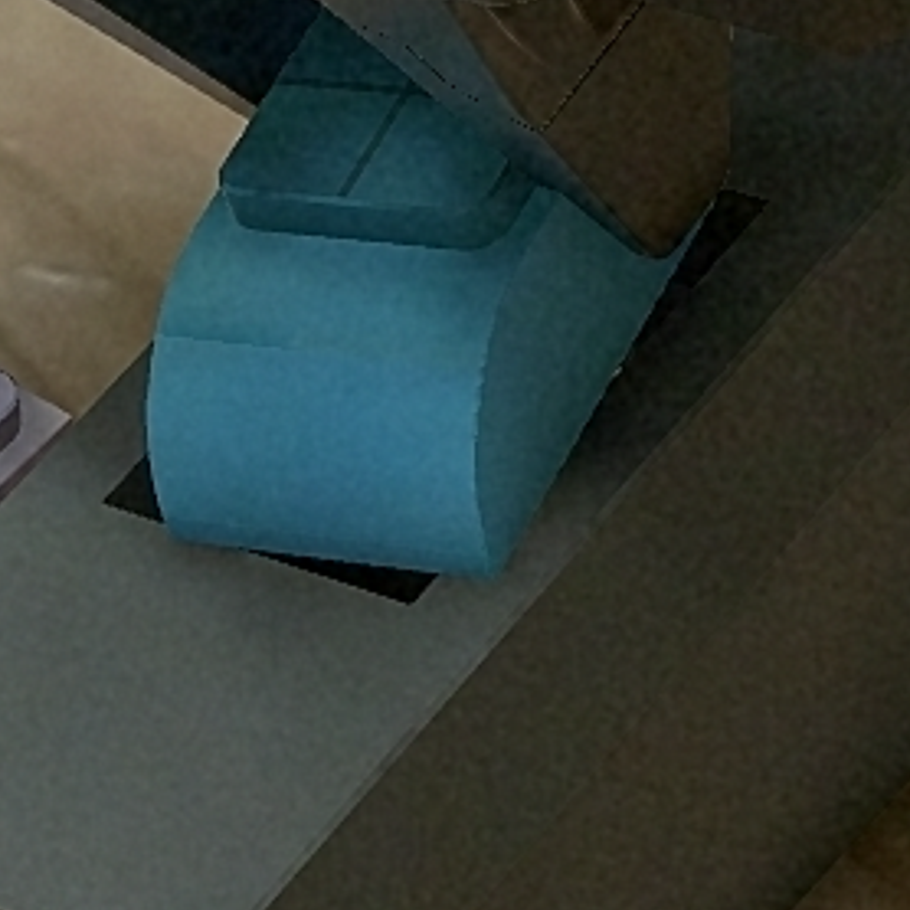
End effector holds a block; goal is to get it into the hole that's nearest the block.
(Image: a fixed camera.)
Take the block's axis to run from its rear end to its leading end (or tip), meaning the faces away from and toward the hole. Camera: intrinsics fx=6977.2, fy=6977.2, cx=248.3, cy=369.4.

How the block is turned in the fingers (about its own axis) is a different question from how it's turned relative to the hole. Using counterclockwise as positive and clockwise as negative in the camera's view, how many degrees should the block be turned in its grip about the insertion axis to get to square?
-12°

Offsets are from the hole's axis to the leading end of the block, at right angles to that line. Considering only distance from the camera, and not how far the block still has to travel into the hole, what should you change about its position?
Move it farther from the camera

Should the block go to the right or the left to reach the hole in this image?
The left

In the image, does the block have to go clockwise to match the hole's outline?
Yes.
